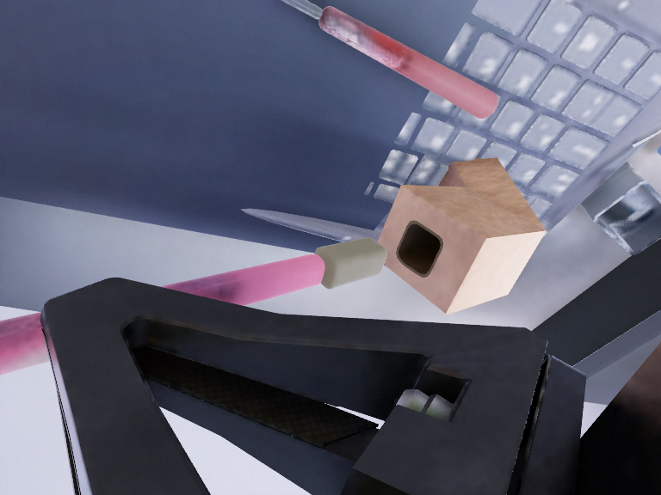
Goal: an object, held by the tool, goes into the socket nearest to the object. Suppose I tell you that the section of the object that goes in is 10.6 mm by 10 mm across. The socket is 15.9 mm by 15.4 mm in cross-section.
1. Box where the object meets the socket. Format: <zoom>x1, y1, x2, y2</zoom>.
<zoom>270, 110, 500, 340</zoom>
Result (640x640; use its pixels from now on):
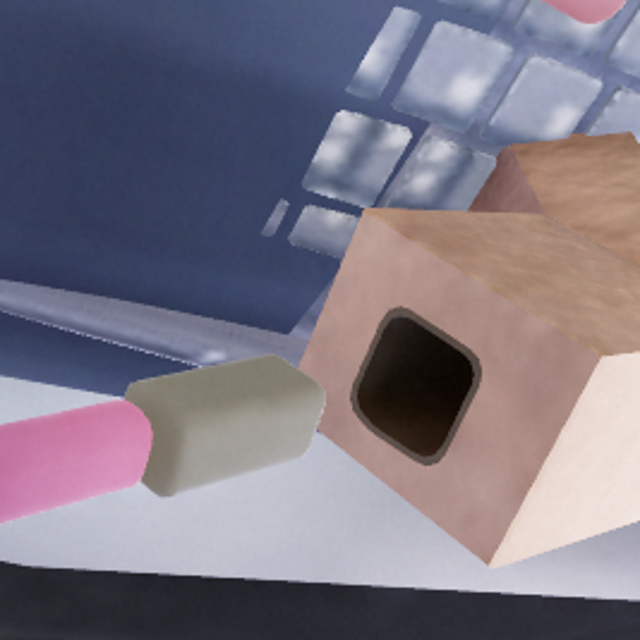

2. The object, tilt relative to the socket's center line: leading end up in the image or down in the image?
up

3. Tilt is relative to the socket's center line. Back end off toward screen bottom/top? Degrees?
Toward screen bottom, 4.6°

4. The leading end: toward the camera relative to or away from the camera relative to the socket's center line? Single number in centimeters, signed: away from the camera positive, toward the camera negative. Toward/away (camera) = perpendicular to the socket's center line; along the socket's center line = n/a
-0.33

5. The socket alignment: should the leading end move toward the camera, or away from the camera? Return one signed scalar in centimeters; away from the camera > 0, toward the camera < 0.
0.33
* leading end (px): [289, 405]
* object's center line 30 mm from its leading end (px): [89, 456]
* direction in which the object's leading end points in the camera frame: [0.72, -0.16, 0.68]
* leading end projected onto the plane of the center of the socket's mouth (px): [432, 385]
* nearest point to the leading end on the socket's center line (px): [268, 406]
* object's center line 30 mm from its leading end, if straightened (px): [85, 432]
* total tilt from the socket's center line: 4.6°
